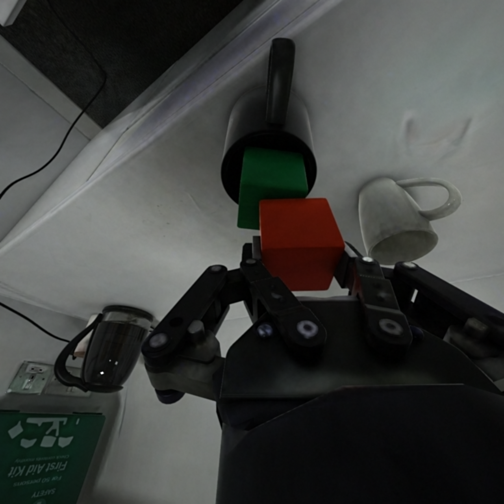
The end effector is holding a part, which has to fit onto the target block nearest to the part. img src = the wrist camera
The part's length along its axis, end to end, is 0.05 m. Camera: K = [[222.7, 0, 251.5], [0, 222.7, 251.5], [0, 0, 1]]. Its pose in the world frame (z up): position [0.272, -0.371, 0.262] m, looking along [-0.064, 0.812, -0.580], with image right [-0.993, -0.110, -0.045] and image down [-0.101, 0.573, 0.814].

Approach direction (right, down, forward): [0.05, -0.81, 0.58]
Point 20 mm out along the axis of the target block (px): [269, 230]
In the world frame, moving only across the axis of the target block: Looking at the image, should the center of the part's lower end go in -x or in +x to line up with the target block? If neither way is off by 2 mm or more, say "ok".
+x
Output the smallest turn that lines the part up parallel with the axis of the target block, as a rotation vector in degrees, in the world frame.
[-7, 2, 0]
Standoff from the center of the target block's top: 4.3 mm
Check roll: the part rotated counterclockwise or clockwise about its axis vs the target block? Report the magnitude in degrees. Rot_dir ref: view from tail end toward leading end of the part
Counterclockwise, 9°
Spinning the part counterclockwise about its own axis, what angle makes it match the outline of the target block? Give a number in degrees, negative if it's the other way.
-9
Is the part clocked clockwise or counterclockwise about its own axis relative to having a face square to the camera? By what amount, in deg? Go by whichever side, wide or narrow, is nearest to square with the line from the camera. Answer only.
Clockwise, 13°
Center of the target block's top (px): [269, 211]
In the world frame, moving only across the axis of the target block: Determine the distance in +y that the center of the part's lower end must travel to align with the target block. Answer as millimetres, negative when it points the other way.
-6.1
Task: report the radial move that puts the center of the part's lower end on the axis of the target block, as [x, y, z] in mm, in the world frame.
[18.4, -6.1, 0.0]
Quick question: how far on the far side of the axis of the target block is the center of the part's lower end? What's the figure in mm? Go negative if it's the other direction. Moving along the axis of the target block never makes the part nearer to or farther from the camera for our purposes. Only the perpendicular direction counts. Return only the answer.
10.3
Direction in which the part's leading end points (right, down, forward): [0.00, -0.74, 0.67]
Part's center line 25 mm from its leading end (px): [293, 245]
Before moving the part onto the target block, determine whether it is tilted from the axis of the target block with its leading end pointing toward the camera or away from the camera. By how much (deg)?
Away, 6°
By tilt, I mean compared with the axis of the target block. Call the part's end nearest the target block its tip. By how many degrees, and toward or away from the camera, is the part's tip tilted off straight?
6 degrees, away from the camera.
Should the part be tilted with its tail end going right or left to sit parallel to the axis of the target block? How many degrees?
Left, 4°
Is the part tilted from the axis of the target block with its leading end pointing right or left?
Left
